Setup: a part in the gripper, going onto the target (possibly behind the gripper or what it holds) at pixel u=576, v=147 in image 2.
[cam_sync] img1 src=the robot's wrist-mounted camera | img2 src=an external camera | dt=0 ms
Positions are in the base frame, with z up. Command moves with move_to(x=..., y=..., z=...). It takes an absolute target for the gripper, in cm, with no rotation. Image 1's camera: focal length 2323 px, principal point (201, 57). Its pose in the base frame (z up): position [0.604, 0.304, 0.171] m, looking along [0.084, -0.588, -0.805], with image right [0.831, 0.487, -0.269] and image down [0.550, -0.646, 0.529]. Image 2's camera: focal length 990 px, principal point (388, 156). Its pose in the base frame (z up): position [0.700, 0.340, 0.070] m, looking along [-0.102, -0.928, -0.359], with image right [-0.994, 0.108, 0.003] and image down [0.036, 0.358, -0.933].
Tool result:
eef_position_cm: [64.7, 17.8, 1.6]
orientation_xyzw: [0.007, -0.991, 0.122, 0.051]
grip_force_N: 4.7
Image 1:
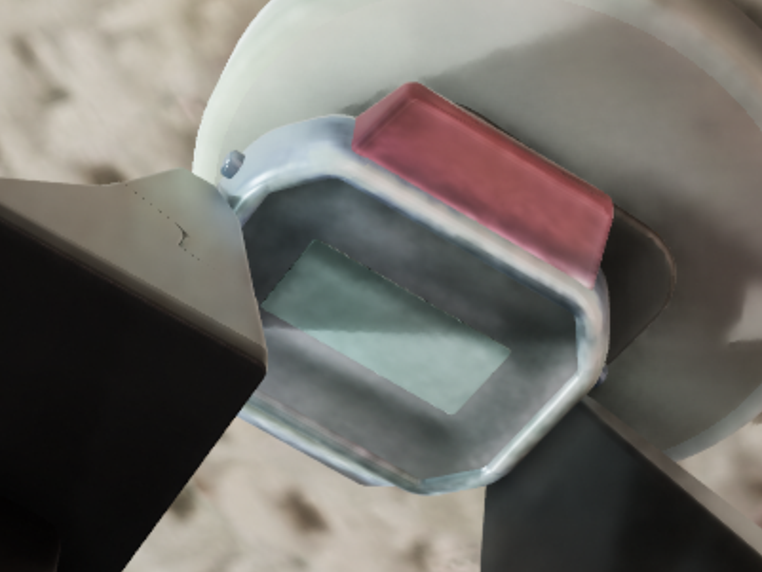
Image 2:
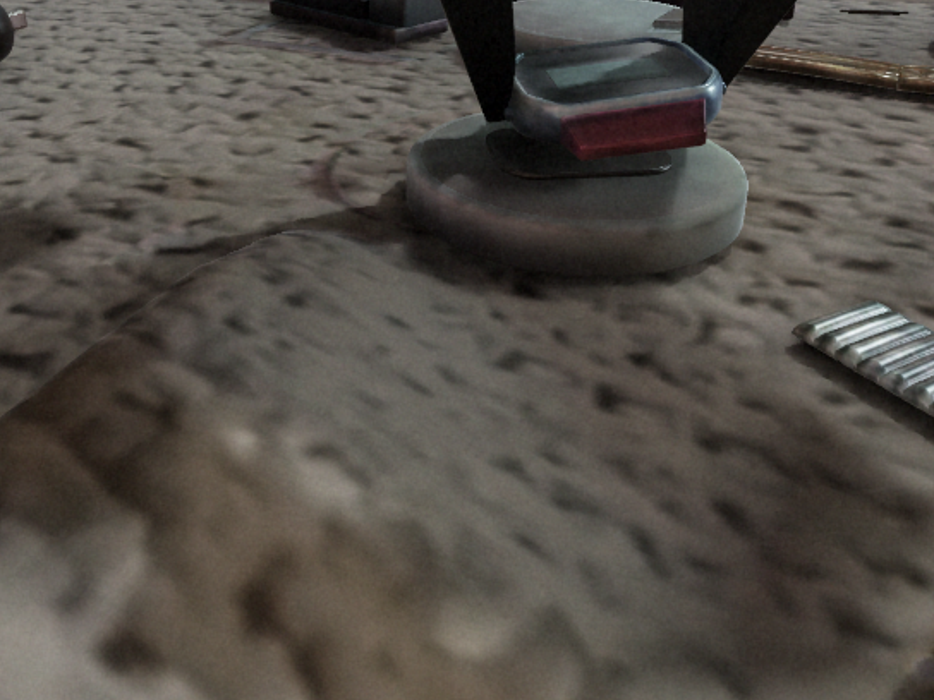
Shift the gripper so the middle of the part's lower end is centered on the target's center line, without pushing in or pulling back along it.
move_to(x=65.3, y=18.3, z=1.6)
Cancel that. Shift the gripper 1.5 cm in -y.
move_to(x=64.7, y=16.3, z=1.6)
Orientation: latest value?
[0.007, -0.991, 0.122, 0.051]
